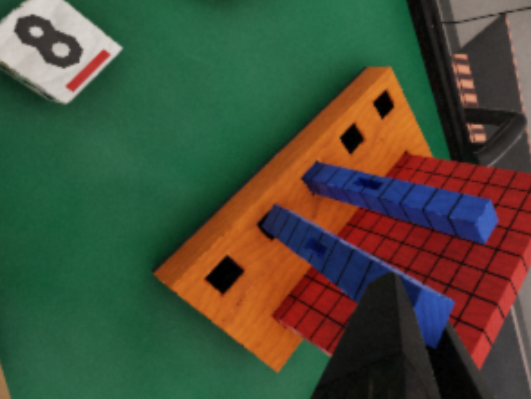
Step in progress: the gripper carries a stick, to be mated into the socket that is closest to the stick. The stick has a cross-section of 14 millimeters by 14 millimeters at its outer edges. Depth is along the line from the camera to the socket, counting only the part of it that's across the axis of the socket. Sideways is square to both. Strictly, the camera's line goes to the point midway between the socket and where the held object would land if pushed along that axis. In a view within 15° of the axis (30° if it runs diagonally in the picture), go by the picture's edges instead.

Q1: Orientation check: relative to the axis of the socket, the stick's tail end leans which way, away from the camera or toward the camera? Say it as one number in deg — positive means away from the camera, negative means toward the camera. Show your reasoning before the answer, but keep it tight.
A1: If it were straight, the stick would be seen about 36° from end-on
It's seen about 21° from end-on
Its tail end leans 36 - 21 = 15° toward the camera, so its leading end points away from the camera
Answer: -15
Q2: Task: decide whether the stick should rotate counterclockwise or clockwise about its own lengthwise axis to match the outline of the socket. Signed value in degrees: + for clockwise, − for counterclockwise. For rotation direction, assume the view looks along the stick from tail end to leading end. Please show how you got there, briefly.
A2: Across its leading end, its midline runs from (273, 231) to (285, 208)
Matched to the socket, that would run from (269, 228) to (288, 210)
So it's rolled about 22° counterclockwise
Answer: 22
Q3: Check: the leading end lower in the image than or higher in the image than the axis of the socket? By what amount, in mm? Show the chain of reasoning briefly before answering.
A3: Leading end at (279, 219), socket at (274, 222)
Gap along the axis ≈ 4.7 mm
Pushed straight in, it lands at (274, 217)
Its miss has a component of 4.5 px up in the image
Scale that way ≈ 1.85 px/mm
Offset = 4.5 / 1.85 = 2.4 mm
Answer: higher, 2.4 mm
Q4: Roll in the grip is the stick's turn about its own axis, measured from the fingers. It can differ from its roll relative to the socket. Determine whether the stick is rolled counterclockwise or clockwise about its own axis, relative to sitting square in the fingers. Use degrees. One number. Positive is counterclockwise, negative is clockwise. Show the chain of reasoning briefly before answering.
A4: Across its leading end, its midline runs from (273, 231) to (285, 208)
Square in the fingers, that would run from (271, 230) to (286, 209)
So it's rolled about 9° counterclockwise
Answer: 9
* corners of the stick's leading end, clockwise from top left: (273, 203), (296, 212), (284, 235), (261, 226)
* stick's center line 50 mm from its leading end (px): (312, 241)
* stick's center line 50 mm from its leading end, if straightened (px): (337, 242)
